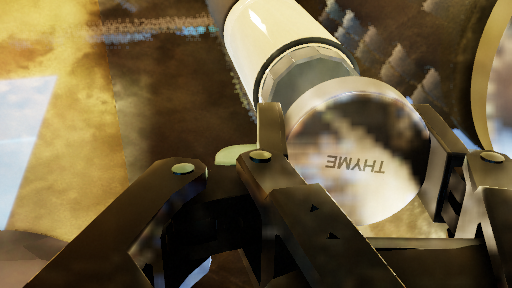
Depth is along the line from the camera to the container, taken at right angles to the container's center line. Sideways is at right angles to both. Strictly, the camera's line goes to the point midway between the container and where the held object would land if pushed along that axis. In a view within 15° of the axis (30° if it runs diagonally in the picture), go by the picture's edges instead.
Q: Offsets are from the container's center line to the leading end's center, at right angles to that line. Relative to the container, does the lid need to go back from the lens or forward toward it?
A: Back from the lens, 4.0 mm.

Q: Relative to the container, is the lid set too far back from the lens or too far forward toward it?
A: Too far forward toward the lens, 4.0 mm.

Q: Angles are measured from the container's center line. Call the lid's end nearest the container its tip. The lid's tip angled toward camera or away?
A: away

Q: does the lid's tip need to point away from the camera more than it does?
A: no

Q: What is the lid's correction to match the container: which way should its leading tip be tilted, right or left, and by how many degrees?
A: Left, 5 degrees

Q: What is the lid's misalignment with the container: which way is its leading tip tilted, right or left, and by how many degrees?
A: Right, 5 degrees

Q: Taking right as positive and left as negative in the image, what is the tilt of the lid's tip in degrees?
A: 5°
